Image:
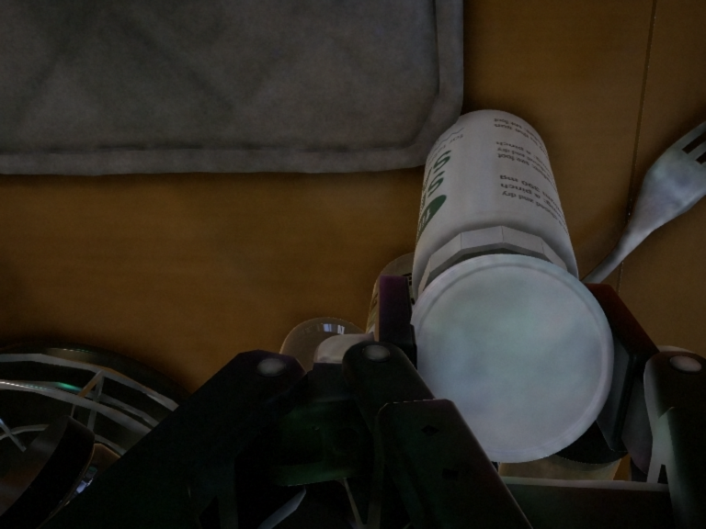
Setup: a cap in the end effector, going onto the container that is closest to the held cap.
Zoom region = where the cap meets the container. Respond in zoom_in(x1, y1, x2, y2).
zoom_in(270, 90, 660, 480)
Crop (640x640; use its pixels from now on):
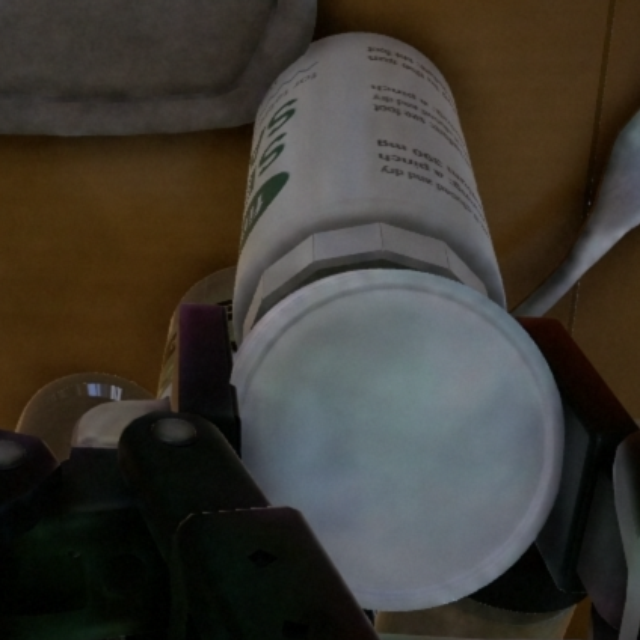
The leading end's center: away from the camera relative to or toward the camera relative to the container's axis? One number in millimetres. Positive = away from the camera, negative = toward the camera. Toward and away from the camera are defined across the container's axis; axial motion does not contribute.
+0.2
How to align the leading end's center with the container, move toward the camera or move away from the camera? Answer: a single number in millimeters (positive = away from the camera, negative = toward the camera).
-0.2
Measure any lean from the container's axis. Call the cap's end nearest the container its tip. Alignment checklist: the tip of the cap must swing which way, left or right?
right
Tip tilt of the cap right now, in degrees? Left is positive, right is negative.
+9°
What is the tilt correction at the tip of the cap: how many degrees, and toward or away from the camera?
28° toward the camera
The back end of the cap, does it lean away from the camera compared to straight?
No
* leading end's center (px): (377, 427)
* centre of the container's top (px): (370, 361)
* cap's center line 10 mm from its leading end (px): (391, 438)
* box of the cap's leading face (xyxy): [217, 269, 538, 585]
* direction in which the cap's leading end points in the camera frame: [0.03, -0.02, 1.00]
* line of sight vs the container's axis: 33 deg
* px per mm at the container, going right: 7.2
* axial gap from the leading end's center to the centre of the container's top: 15.5 mm
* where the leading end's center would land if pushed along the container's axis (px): (371, 362)
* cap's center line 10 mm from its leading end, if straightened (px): (381, 476)
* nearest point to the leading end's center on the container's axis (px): (376, 426)
